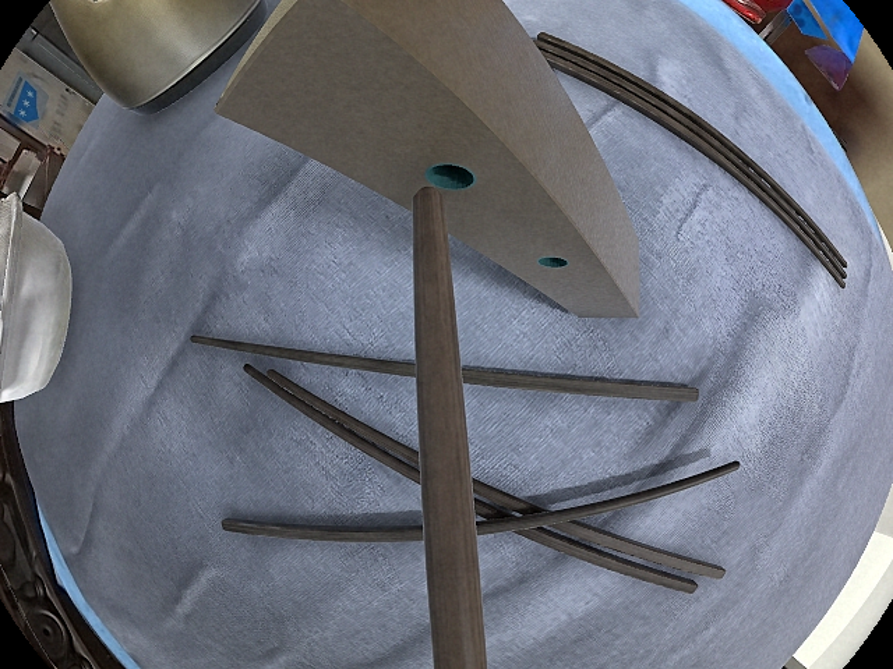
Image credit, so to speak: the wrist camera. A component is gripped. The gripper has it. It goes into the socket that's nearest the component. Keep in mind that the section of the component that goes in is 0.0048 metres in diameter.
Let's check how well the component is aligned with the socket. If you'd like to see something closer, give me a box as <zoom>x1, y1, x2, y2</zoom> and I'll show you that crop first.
<zoom>240, 70, 530, 360</zoom>
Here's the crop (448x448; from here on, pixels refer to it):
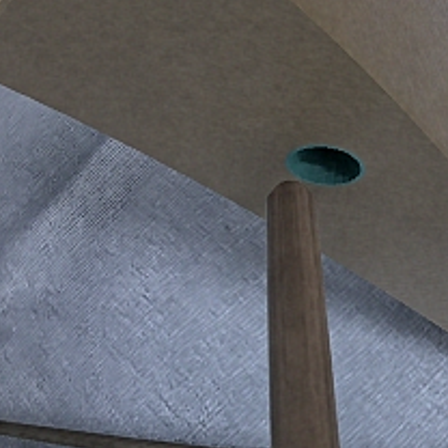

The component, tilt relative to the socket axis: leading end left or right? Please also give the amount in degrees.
Left, 8°

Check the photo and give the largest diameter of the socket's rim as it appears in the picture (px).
72 px

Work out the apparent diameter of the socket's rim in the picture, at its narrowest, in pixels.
36 px

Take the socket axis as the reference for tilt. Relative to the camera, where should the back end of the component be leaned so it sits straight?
Away from the camera

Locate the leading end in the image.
(289, 192)

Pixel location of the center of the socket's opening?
(324, 166)

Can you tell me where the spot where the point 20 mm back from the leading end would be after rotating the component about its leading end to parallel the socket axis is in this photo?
(260, 401)

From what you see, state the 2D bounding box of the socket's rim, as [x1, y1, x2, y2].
[289, 147, 361, 184]

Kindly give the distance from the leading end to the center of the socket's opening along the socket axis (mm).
3.7 mm

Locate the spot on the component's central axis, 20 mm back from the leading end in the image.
(300, 375)

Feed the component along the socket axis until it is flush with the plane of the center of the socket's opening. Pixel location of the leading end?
(295, 161)
